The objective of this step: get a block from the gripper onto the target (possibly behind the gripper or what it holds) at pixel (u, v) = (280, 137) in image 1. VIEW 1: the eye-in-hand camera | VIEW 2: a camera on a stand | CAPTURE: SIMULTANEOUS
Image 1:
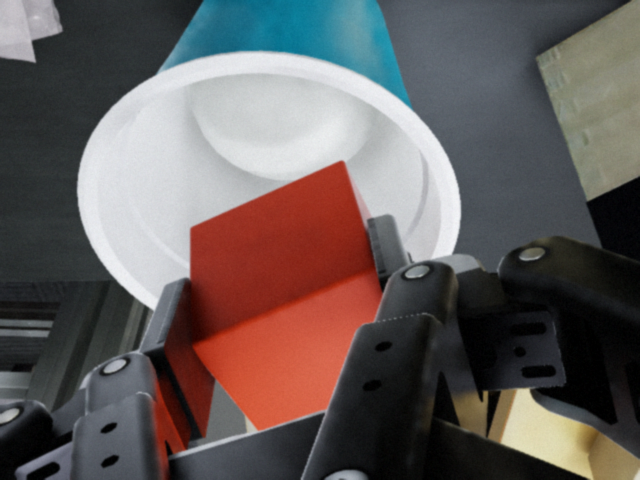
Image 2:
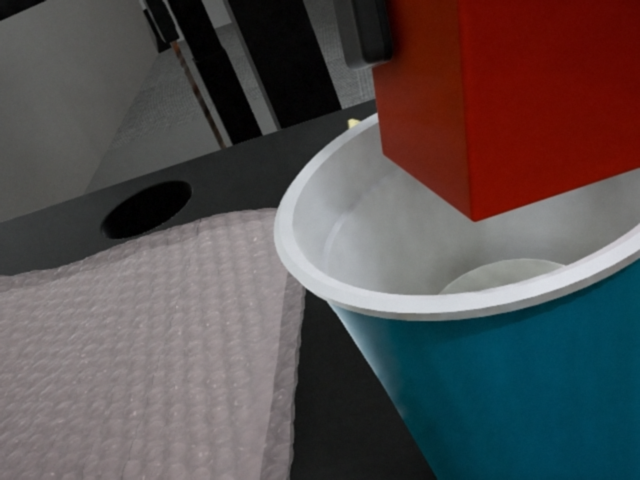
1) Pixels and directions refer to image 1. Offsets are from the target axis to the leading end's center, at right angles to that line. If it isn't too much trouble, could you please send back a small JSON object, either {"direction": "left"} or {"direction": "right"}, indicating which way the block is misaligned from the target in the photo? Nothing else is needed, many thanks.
{"direction": "right"}
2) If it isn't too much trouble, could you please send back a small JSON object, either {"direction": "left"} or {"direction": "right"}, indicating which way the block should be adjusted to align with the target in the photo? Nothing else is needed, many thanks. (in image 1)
{"direction": "left"}
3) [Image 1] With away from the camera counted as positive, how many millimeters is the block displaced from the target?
6.8 mm
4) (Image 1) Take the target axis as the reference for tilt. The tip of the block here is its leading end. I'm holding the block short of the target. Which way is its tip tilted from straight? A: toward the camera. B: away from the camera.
B
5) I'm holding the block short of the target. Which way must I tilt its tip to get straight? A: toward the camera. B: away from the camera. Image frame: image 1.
A
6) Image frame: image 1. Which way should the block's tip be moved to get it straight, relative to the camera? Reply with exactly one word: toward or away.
toward
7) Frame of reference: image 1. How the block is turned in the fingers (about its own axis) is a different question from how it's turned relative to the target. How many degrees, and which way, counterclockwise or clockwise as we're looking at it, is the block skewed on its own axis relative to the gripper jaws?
7 degrees counterclockwise
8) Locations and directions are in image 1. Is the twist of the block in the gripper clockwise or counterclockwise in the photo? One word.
counterclockwise
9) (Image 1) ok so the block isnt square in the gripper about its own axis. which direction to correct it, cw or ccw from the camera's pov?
cw
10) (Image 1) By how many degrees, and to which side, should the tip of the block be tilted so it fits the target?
9° to the right
